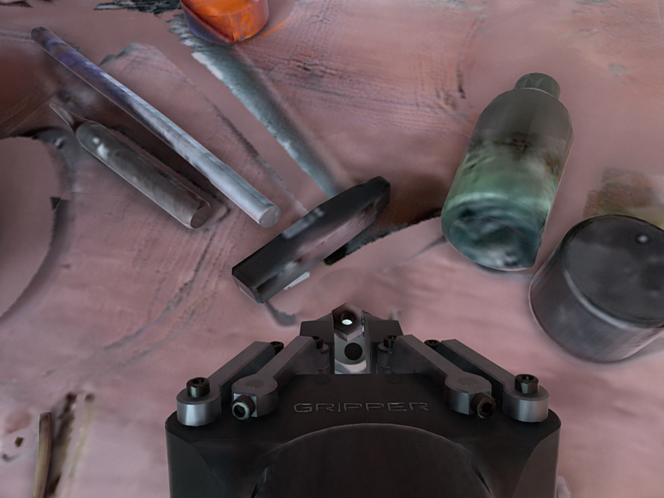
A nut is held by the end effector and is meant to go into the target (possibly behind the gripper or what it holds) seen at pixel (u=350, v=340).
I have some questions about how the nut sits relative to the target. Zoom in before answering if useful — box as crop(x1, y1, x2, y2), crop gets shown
crop(300, 290, 400, 390)
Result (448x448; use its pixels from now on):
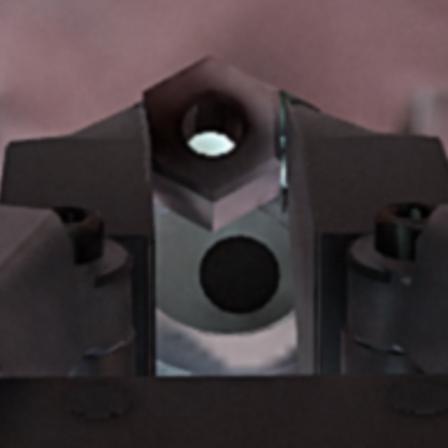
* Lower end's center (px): (210, 162)
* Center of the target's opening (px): (226, 227)
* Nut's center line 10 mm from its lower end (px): (212, 124)
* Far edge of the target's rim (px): (230, 124)
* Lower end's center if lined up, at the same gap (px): (231, 135)
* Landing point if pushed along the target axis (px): (207, 251)
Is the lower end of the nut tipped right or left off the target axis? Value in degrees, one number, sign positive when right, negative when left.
0
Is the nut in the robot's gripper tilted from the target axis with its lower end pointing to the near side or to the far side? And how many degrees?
0°
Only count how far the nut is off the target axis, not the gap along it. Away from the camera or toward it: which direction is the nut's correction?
Away from the camera.
